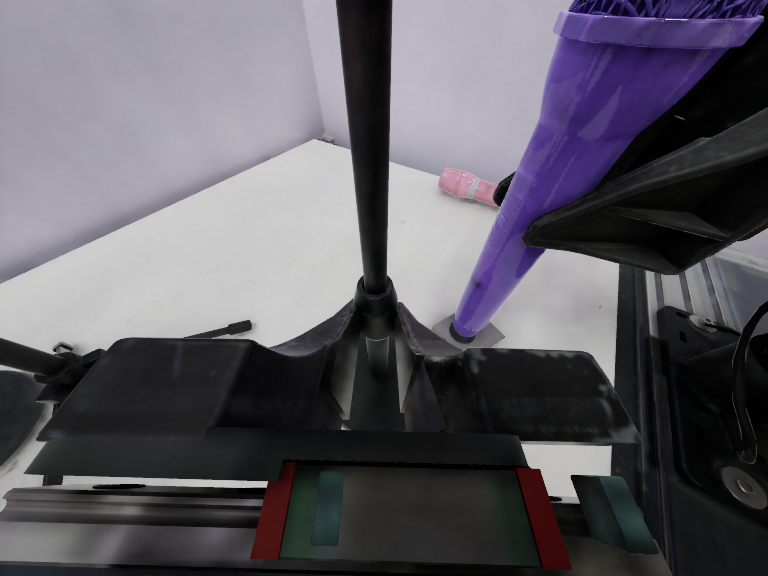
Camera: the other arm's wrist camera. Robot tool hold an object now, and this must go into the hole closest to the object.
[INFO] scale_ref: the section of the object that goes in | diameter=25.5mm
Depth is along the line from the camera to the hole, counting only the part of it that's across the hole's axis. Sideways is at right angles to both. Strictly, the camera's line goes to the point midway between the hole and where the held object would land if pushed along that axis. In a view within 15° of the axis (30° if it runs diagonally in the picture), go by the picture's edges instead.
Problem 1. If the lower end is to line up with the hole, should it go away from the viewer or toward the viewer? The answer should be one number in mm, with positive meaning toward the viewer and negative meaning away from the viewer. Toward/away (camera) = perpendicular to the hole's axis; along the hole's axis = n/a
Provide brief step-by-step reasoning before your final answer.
Lower end at (465, 326), hole at (462, 331)
Gap along the axis ≈ 4.3 mm
Pushed straight in, it lands at (464, 328)
Its miss has a component of 3.7 px away from the viewer
Scale that way ≈ 0.81 px/mm
Offset = 3.7 / 0.81 = 4.6 mm
=> 4.6
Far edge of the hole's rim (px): (467, 322)
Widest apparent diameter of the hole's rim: 28 px
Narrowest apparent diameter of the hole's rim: 22 px
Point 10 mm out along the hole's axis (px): (465, 326)
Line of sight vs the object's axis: 33°
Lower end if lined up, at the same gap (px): (463, 329)
